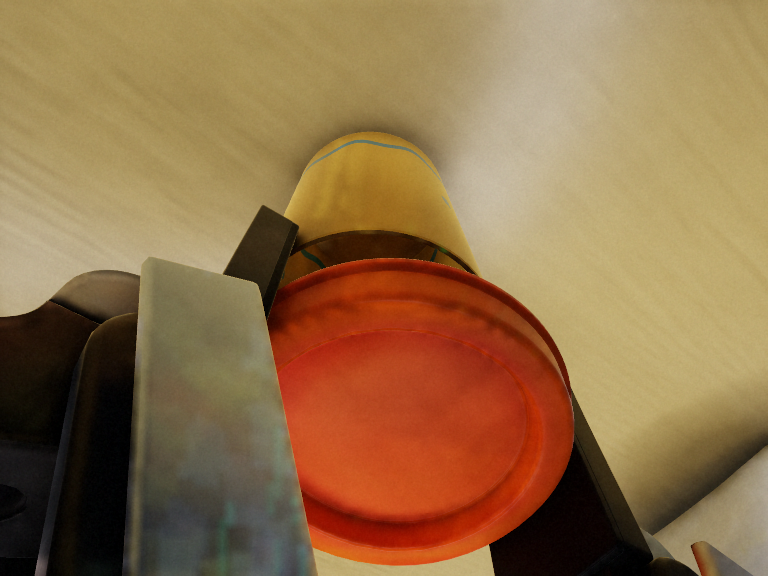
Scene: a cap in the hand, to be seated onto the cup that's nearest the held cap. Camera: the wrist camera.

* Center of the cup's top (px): (372, 345)
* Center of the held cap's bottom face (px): (392, 414)
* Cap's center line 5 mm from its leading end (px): (393, 439)
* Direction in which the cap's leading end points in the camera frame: [-0.02, -0.50, 0.86]
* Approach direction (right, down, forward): [-0.08, -0.57, 0.82]
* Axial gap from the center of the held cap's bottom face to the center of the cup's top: 16.2 mm
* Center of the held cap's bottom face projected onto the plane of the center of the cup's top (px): (383, 344)
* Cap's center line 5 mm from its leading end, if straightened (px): (395, 441)
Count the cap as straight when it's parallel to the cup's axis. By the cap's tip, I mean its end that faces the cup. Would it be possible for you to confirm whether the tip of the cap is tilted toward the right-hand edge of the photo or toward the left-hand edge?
It is tilted toward the right-hand edge.
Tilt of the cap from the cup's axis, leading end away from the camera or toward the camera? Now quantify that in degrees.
Away, 5°
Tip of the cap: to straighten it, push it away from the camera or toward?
Toward
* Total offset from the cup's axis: 2.0 mm
